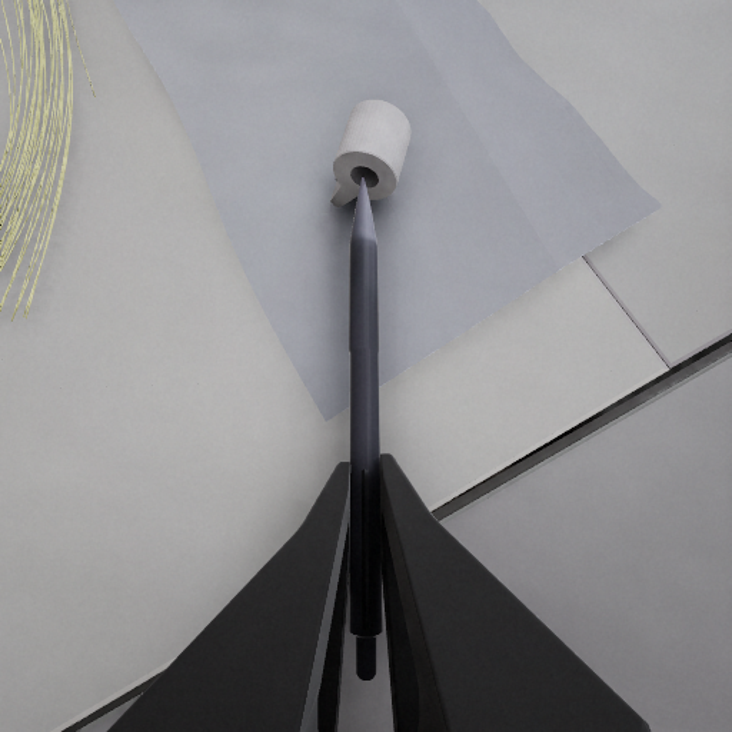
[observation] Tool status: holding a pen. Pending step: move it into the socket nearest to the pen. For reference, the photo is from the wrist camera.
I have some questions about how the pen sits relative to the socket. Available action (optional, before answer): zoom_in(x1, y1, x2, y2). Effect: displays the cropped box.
zoom_in(290, 120, 440, 270)
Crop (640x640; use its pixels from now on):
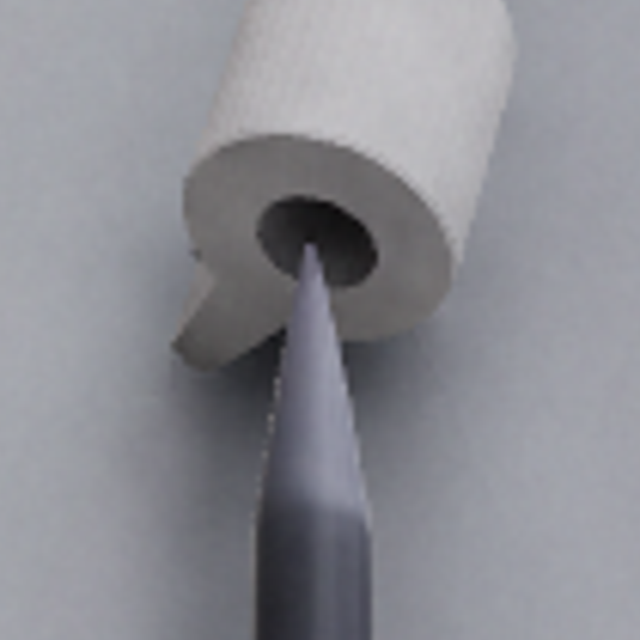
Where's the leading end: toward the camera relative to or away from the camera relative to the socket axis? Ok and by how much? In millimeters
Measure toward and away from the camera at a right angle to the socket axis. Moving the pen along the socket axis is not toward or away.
Toward, 1.9 mm
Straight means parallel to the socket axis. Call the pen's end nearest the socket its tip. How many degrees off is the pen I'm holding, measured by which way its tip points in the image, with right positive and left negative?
-15°
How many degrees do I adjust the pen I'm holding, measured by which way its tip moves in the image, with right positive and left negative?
15°
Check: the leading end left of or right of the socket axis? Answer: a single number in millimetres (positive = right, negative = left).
-0.5
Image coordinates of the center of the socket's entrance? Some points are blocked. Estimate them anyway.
(317, 244)
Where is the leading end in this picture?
(309, 246)
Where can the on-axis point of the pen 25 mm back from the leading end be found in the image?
(312, 531)
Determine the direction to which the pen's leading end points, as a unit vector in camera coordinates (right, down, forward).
[-0.01, -0.96, 0.27]
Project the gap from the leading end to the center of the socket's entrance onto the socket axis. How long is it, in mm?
1.9 mm
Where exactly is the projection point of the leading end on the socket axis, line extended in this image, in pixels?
(310, 264)
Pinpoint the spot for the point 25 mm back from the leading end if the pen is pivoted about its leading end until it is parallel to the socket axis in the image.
(223, 522)
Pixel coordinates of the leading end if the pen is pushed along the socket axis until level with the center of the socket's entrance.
(316, 226)
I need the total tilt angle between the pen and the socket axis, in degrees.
15 degrees
